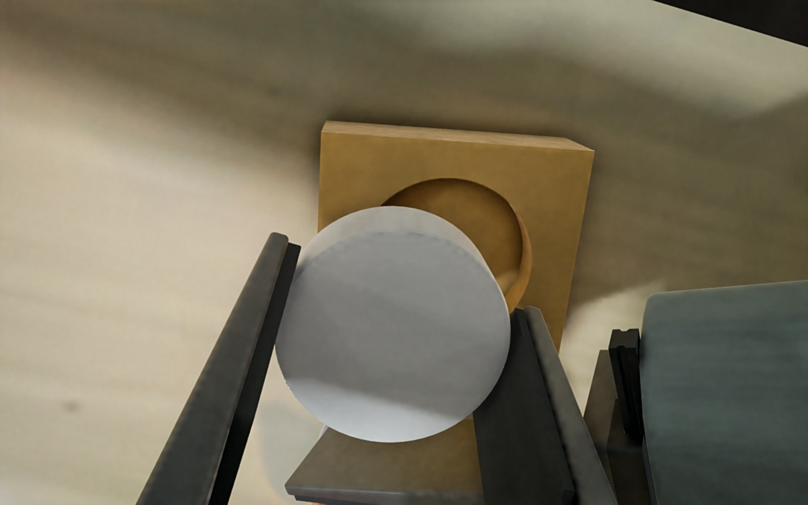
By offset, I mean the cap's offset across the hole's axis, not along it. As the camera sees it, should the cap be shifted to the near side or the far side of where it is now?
the far side
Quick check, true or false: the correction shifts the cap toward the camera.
False
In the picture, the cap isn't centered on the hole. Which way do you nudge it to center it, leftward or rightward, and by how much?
Rightward, 17.2 mm
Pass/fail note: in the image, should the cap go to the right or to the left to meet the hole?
To the right
